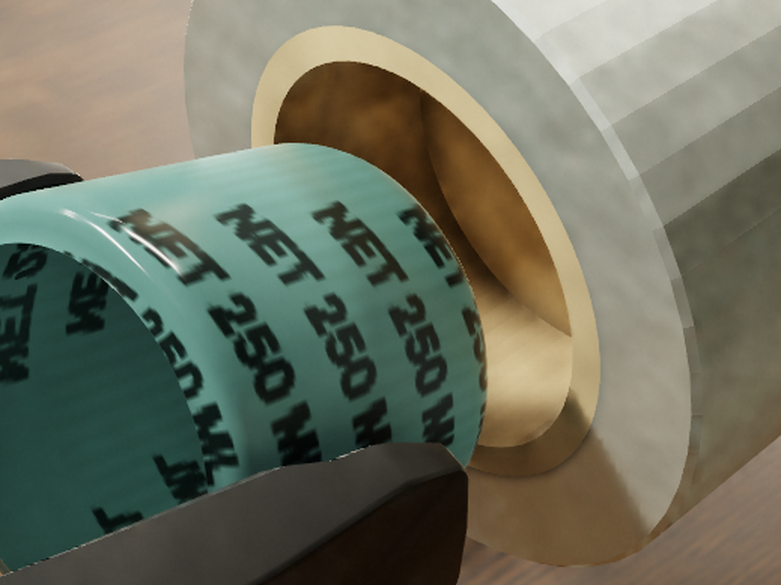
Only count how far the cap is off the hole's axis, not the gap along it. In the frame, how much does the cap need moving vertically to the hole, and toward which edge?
1.9 mm, toward the top edge
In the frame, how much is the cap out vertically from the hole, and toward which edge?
1.9 mm, toward the bottom edge
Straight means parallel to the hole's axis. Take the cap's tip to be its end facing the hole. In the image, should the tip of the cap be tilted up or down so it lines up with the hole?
up
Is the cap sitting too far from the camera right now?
Yes
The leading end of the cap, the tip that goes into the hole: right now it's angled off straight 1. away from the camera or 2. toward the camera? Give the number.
1
